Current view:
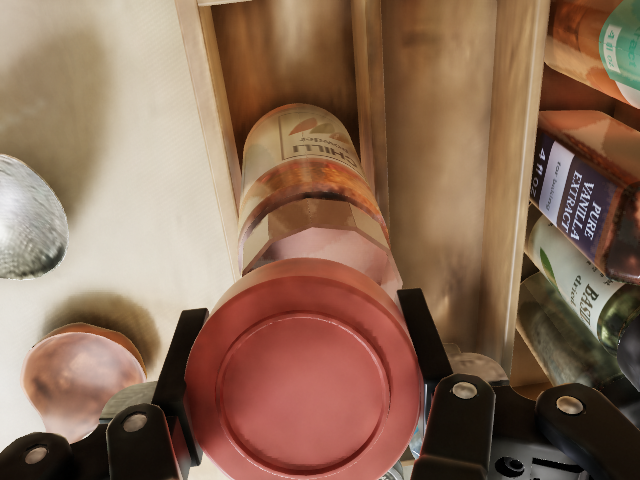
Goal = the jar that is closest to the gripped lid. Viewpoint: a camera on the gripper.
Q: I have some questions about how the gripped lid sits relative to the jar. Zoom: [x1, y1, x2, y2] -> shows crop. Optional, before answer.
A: [140, 120, 500, 480]
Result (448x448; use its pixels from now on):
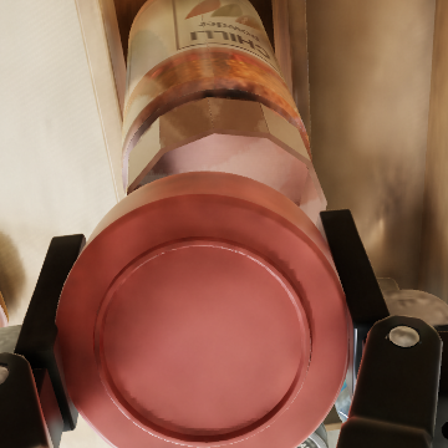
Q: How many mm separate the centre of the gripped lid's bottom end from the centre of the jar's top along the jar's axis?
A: 26.6 mm
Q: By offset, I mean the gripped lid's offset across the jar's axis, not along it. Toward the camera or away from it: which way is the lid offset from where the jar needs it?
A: Away
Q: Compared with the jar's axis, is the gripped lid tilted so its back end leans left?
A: Yes
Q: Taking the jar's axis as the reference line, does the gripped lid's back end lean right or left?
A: Left
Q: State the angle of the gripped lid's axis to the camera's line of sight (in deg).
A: 21
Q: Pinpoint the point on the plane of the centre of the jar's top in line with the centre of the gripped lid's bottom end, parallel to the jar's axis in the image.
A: [198, 227]
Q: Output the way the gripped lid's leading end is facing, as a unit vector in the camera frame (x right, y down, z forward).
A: [0.01, -0.14, 0.99]
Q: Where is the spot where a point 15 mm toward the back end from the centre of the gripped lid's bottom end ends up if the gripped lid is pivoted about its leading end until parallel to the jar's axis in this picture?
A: [212, 356]
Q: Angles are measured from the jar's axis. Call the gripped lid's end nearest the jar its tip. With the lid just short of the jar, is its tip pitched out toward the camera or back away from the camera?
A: Back away from the camera
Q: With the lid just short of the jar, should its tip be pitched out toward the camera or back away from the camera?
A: Out toward the camera
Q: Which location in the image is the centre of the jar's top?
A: [225, 217]
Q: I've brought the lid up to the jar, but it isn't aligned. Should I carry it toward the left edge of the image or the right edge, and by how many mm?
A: The right edge, 6.9 mm
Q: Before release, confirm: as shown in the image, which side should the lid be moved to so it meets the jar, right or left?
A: Right
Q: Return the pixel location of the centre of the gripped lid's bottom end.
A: [206, 302]
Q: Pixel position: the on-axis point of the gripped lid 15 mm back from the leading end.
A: [203, 331]
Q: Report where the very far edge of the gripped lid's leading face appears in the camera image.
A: [221, 427]
